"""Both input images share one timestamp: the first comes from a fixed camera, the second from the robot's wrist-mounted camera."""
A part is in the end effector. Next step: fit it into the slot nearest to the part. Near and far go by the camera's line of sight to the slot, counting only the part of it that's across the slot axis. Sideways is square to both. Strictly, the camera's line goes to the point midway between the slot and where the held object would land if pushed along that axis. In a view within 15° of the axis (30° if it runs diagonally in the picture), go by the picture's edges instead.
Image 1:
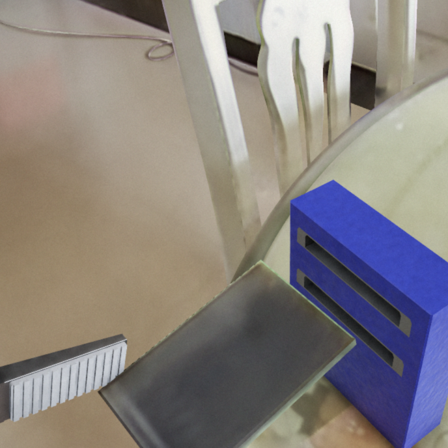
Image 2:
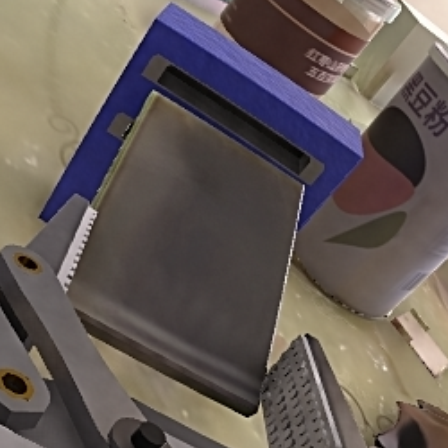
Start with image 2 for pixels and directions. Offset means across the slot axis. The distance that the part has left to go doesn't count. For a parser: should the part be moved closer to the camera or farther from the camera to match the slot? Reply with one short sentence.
It should be moved farther from the camera.
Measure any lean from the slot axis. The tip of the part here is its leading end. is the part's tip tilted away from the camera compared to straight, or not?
no
